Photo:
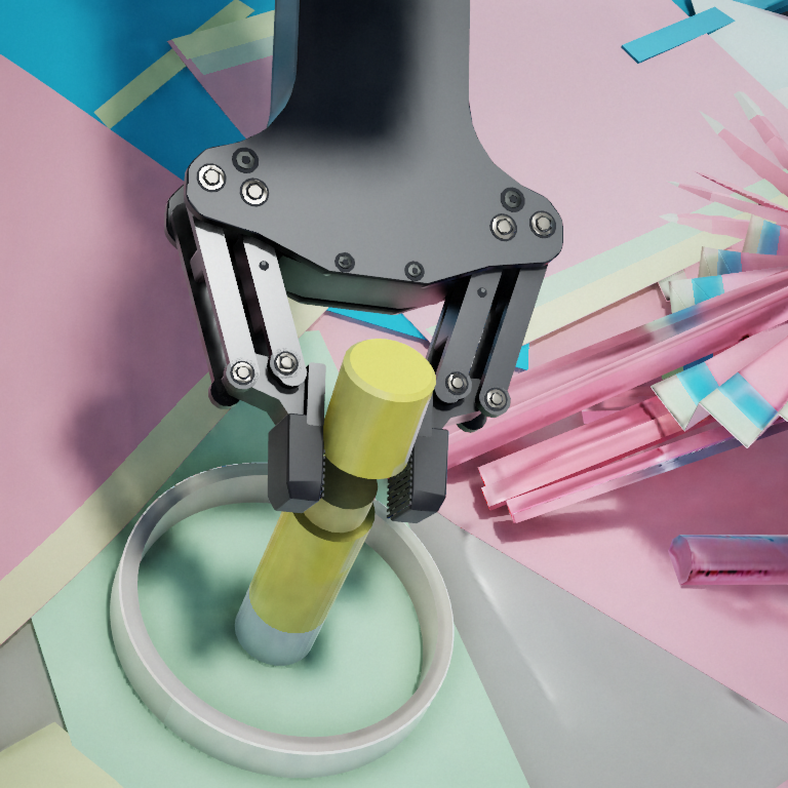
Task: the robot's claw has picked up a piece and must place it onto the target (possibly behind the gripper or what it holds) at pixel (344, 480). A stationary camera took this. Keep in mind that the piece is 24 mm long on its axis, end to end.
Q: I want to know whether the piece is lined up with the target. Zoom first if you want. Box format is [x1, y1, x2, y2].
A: [250, 280, 520, 550]
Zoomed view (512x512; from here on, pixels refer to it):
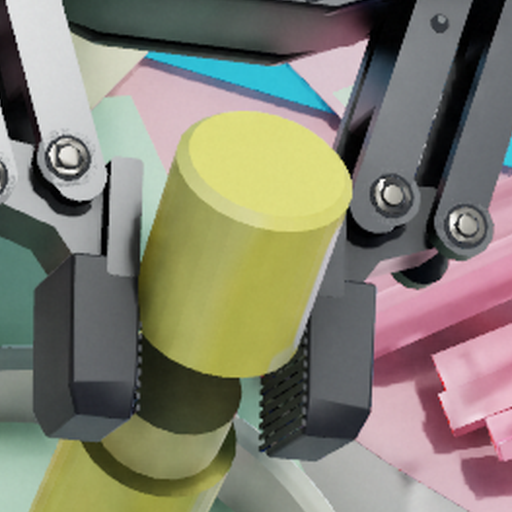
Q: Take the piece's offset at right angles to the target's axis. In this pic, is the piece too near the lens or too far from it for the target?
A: Too near
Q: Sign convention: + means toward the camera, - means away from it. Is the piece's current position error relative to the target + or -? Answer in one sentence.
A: The error is +.
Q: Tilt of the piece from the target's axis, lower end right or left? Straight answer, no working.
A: right
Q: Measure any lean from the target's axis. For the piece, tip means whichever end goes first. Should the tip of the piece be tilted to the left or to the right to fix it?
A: The tip should be tilted to the left.
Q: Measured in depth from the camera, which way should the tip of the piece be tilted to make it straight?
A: Away from the camera
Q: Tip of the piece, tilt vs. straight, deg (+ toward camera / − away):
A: 8°
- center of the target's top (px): x=178, y=380
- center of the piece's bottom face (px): x=215, y=316
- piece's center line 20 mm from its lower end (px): x=258, y=189
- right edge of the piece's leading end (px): x=298, y=348
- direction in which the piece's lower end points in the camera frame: [-0.25, 0.75, 0.62]
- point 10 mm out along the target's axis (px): x=201, y=330
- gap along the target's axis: 16 mm
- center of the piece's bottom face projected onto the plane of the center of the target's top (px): x=179, y=395
